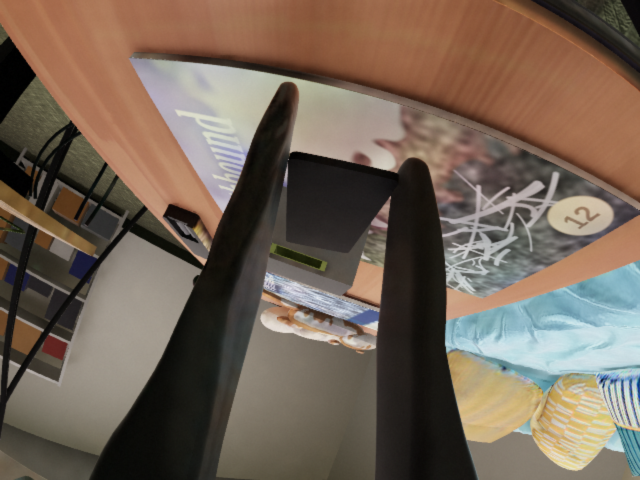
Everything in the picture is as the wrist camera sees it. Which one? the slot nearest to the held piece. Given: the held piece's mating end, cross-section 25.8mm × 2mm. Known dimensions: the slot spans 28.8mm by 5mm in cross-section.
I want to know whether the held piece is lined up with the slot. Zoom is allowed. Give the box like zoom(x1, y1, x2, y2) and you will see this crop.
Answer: zoom(230, 120, 440, 330)
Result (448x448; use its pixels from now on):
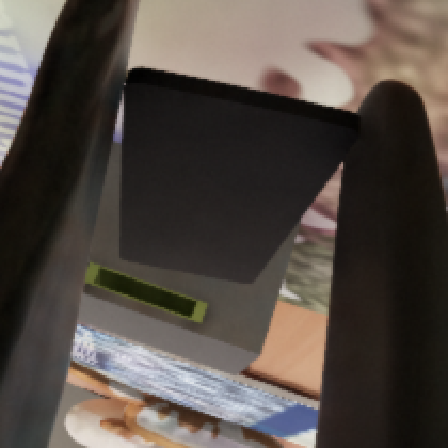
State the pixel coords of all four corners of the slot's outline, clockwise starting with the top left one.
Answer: [99, 267], [197, 301], [191, 318], [93, 283]
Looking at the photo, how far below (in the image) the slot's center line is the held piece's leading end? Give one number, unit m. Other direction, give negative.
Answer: 0.0112
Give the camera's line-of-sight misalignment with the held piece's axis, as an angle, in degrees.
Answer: 16°
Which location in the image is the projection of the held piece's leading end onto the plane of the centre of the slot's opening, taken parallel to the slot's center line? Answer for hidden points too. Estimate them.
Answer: [163, 332]
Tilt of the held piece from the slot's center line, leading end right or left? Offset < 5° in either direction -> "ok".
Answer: ok
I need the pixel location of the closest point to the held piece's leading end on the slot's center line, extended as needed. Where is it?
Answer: [161, 212]
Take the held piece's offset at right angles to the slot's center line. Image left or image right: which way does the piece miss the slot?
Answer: Image right
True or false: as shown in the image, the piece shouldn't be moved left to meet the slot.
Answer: False
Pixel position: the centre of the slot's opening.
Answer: [145, 292]
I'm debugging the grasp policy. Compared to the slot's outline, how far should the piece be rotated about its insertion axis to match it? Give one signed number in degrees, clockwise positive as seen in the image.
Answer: 9°
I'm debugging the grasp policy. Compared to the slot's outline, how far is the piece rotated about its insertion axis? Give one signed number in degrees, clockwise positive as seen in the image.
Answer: -9°
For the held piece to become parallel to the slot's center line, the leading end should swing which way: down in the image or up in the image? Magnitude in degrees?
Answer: Down, 1°
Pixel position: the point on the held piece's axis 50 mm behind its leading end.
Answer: [224, 161]
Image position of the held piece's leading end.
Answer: [187, 268]
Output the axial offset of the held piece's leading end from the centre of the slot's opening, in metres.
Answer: 0.0613 m
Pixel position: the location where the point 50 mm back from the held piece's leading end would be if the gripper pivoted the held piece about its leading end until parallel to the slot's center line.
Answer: [230, 153]
